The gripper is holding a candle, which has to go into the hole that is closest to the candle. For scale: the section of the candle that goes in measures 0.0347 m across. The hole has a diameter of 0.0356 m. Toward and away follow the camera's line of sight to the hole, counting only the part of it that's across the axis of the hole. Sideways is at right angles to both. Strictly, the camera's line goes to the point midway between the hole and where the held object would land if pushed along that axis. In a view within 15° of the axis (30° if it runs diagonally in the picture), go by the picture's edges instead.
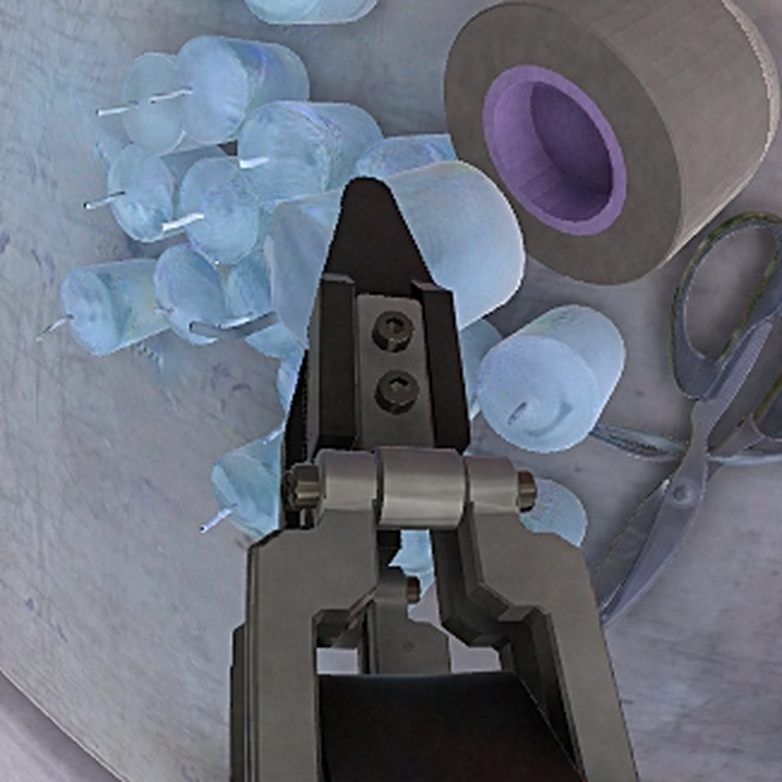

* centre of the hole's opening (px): (550, 153)
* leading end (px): (473, 231)
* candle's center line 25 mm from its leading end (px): (378, 271)
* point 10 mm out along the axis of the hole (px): (520, 172)
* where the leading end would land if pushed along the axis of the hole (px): (548, 181)
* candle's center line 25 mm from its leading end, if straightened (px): (383, 288)
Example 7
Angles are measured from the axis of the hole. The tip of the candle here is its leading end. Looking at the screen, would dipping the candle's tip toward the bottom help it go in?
No
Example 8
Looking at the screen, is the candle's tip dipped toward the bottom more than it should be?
Yes
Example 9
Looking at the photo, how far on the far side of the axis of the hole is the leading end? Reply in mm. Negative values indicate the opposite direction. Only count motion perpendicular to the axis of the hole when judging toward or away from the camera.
6
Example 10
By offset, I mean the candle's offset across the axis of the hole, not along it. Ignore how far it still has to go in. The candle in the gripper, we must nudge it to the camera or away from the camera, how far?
To the camera, 6 mm.
